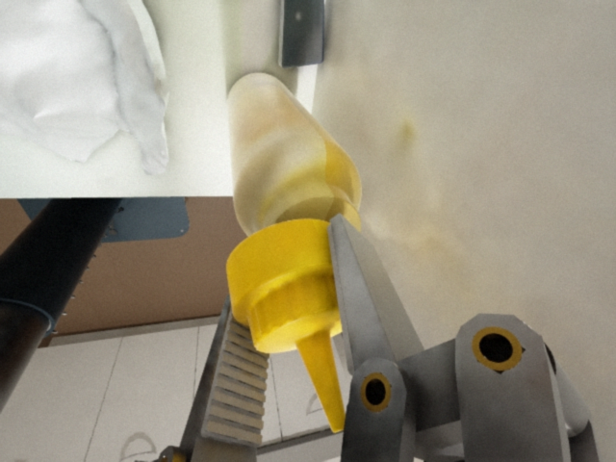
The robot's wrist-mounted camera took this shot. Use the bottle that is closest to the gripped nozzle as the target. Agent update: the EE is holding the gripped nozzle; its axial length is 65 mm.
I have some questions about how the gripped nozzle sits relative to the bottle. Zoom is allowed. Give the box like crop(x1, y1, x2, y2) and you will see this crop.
crop(50, 82, 430, 462)
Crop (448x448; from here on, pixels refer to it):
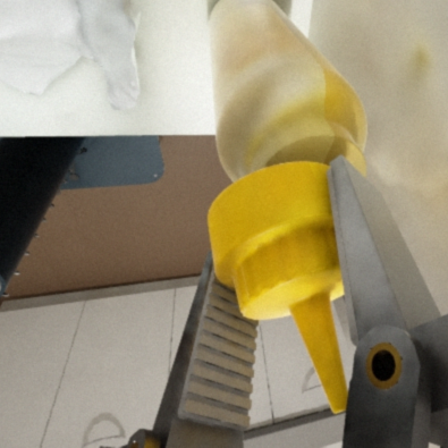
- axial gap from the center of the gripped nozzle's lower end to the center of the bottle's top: 13.3 mm
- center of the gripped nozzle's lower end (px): [280, 207]

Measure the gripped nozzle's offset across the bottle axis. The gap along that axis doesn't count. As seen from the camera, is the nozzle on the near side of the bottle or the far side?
near

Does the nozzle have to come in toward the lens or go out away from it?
out
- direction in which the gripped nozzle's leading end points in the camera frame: [-0.30, -0.78, 0.56]
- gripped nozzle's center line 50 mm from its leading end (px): [324, 349]
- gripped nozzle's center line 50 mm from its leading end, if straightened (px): [316, 339]
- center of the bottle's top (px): [313, 185]
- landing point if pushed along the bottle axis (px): [274, 185]
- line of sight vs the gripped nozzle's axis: 60°
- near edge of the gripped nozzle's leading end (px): [261, 168]

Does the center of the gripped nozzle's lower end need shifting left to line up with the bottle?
no

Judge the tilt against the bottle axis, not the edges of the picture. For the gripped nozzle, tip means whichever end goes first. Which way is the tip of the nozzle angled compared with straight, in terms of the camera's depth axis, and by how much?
Toward the camera, 15°
